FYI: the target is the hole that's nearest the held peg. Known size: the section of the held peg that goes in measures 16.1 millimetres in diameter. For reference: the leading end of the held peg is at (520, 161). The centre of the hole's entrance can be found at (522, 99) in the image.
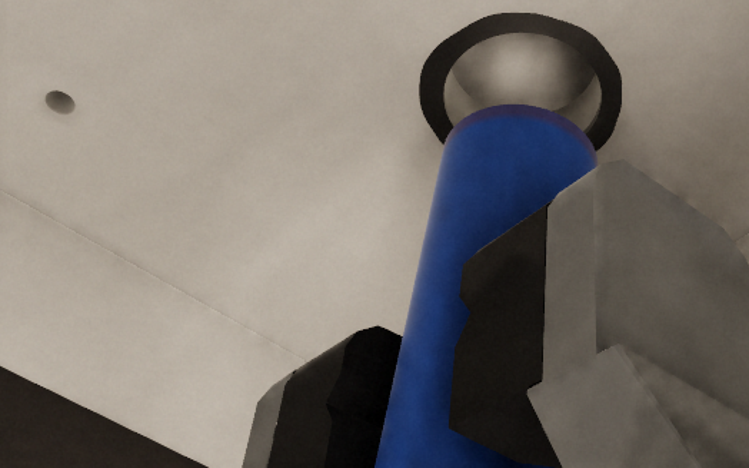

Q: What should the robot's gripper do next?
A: Tilt the held peg's tail end 4.0° to the right and 2.7° nearer to the camera, pivoting on its leading end. Shift the held peg 1.5 mm nearer to the camera. Then push it straight in.

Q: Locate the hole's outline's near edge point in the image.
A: (524, 31)

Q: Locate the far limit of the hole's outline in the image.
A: (519, 159)

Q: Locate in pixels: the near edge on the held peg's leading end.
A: (522, 100)

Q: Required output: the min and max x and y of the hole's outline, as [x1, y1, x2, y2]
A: [443, 32, 600, 159]

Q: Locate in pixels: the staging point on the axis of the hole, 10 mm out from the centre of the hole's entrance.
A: (519, 158)

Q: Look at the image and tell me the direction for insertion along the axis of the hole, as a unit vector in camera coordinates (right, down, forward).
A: [0.07, -0.66, 0.75]

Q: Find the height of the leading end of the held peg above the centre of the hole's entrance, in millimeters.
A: 8.6 mm

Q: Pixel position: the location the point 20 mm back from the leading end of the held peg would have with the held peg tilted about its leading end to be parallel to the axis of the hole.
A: (514, 307)

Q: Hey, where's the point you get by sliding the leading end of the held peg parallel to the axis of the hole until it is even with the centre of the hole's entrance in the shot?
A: (521, 110)
